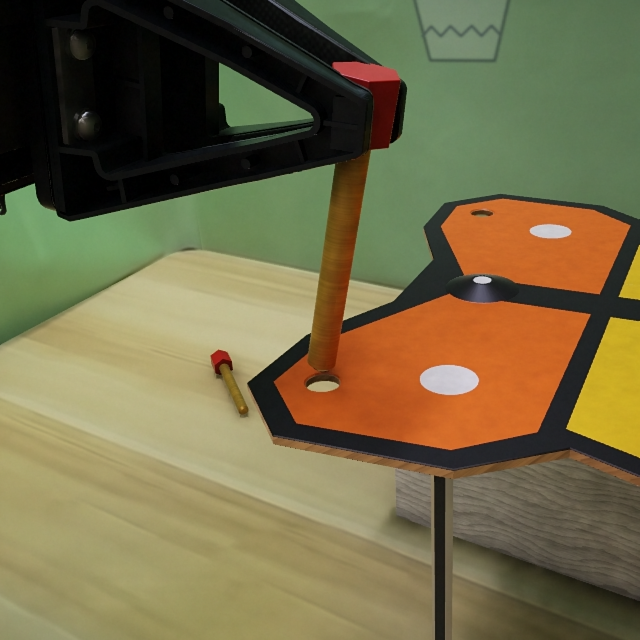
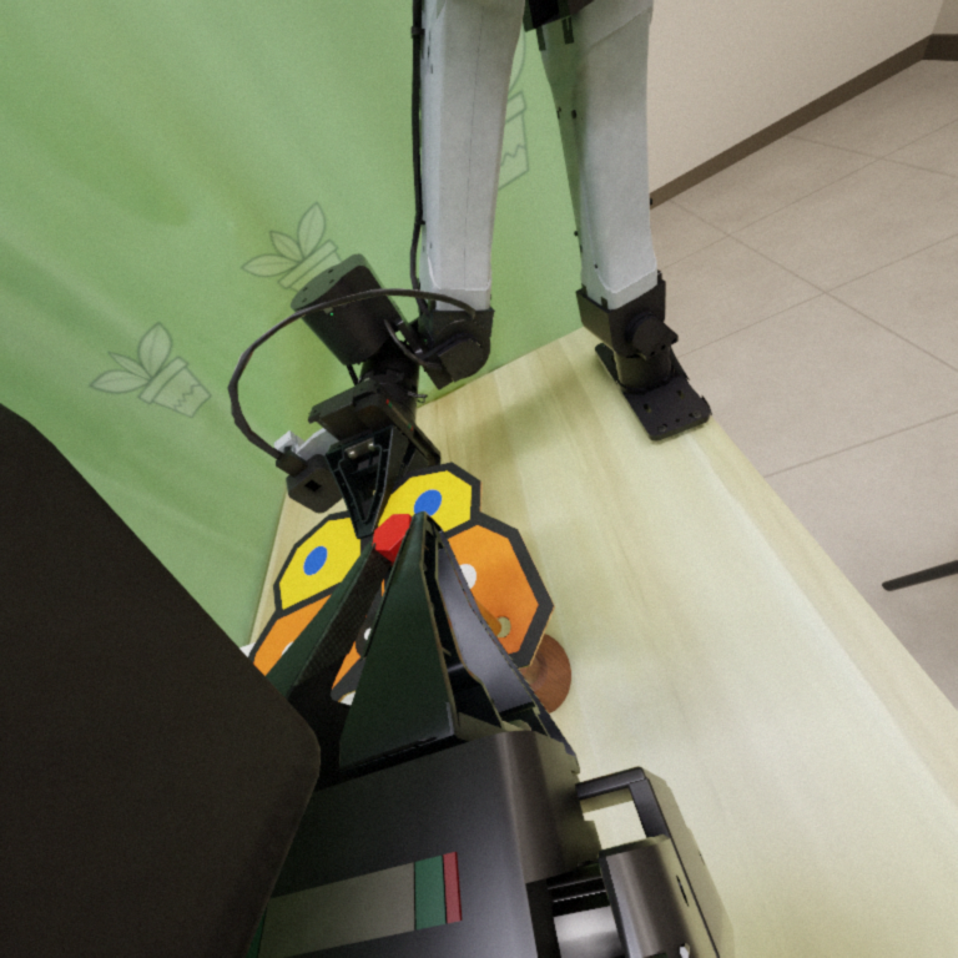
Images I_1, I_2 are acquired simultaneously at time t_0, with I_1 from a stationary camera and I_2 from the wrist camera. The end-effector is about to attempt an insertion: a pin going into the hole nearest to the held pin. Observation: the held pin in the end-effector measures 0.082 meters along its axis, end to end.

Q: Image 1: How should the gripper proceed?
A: Tilt the pin's rear end 11 degrees to the left and 6 degrees away from the viewer, pivoting on its leading end. Move the pin 2.3 mm toward the viewer. Then push it straight in.
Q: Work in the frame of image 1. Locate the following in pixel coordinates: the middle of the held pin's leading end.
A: (320, 366)
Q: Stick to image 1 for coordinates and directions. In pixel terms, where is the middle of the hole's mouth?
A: (322, 381)
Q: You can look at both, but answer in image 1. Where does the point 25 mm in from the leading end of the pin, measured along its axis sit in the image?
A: (332, 288)
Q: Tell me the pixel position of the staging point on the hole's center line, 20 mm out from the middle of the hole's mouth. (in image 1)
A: (318, 317)
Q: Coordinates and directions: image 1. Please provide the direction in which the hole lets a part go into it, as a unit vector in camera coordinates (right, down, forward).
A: [0.06, 0.90, 0.44]
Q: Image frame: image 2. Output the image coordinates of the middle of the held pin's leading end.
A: (495, 629)
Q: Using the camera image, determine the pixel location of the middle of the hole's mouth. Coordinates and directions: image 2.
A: (501, 626)
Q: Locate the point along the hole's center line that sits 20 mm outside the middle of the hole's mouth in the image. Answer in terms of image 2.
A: (484, 617)
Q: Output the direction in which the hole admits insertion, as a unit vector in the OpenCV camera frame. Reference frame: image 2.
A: [0.43, 0.52, 0.74]
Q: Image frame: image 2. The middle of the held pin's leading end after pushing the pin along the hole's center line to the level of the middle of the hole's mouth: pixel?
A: (498, 631)
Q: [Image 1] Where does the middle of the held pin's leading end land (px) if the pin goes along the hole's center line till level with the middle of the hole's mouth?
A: (321, 377)
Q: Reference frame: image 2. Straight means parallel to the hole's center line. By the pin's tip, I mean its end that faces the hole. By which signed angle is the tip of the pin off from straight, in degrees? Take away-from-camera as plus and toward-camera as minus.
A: -8°
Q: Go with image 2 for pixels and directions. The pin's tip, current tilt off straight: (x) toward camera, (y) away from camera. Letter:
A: x
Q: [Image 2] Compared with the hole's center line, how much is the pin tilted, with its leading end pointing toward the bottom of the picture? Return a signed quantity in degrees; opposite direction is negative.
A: +9
